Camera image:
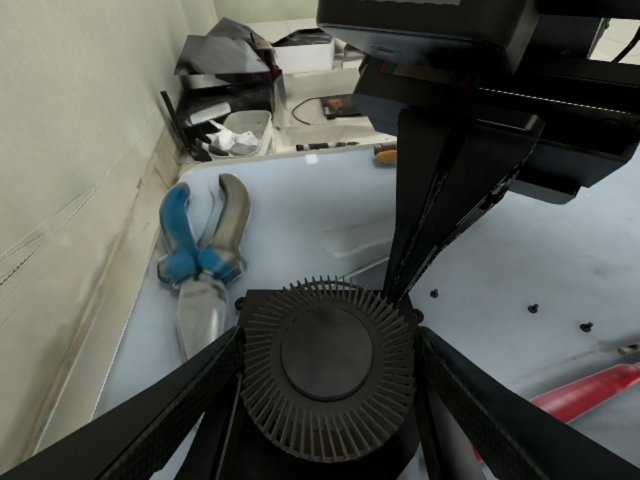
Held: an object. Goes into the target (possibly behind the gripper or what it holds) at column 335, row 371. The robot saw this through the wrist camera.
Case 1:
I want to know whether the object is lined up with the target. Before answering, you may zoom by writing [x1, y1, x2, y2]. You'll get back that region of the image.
[160, 170, 470, 480]
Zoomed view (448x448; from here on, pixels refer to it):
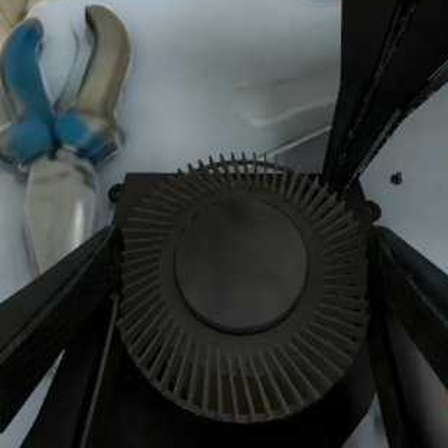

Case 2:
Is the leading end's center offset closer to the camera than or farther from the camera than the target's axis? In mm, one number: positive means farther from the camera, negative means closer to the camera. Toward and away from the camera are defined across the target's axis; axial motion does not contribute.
-2.8

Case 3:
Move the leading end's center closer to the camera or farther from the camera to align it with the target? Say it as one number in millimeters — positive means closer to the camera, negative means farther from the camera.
-2.8

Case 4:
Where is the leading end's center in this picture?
[241, 265]

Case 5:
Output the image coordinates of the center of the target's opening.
[253, 291]

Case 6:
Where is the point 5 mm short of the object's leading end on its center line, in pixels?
[240, 256]

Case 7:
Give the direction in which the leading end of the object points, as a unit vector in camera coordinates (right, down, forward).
[0.04, 0.69, 0.73]

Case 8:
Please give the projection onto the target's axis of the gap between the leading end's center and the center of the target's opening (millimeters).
28.4 mm

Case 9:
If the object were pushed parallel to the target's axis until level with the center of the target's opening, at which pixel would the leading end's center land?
[245, 302]

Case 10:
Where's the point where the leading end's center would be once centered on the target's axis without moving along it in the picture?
[251, 253]

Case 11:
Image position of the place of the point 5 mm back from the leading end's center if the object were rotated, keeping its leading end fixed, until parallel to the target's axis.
[240, 257]
